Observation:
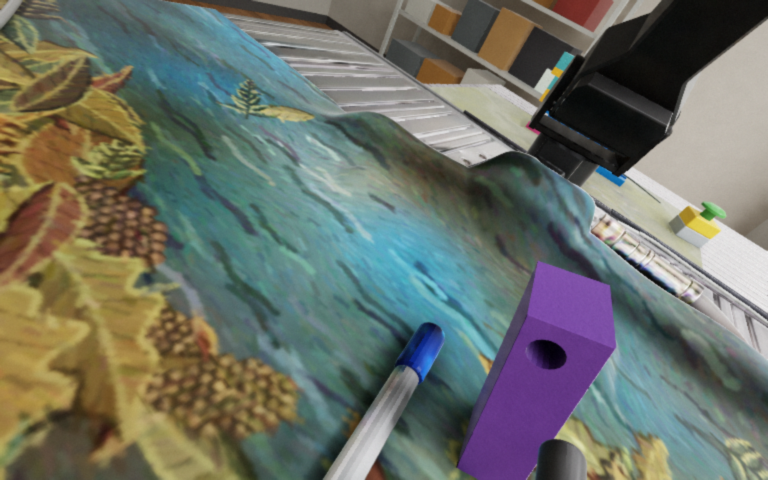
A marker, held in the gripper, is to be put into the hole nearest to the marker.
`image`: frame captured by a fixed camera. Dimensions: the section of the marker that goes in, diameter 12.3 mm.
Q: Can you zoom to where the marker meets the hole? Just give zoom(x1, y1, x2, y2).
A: zoom(480, 290, 670, 480)
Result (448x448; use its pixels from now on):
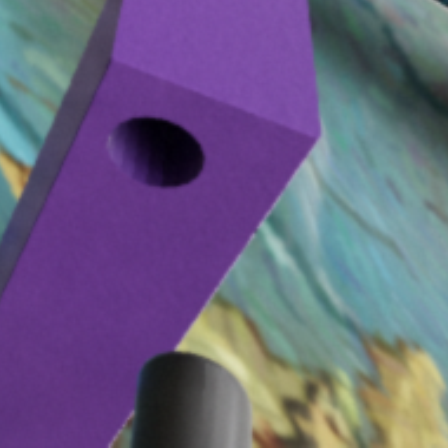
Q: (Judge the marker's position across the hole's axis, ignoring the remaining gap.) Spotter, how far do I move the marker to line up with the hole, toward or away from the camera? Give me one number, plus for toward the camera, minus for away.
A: +4.0 mm
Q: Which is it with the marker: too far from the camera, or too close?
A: Too far from the camera, 4.0 mm.
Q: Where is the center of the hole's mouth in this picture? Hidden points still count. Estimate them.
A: x=154, y=152
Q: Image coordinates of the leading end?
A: x=193, y=379
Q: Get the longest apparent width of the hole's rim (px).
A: 100 px
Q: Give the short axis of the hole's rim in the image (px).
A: 67 px
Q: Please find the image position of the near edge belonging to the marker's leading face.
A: x=197, y=345
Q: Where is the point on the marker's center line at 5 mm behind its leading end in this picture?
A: x=192, y=418
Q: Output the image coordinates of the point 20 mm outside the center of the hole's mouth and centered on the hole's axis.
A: x=142, y=257
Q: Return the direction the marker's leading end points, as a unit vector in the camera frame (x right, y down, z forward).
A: [0.42, -0.42, 0.80]
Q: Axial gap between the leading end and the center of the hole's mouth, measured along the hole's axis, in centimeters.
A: 3.25 cm
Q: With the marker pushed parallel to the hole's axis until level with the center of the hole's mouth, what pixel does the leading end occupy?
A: x=203, y=183
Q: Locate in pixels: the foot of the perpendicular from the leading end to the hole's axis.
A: x=132, y=339
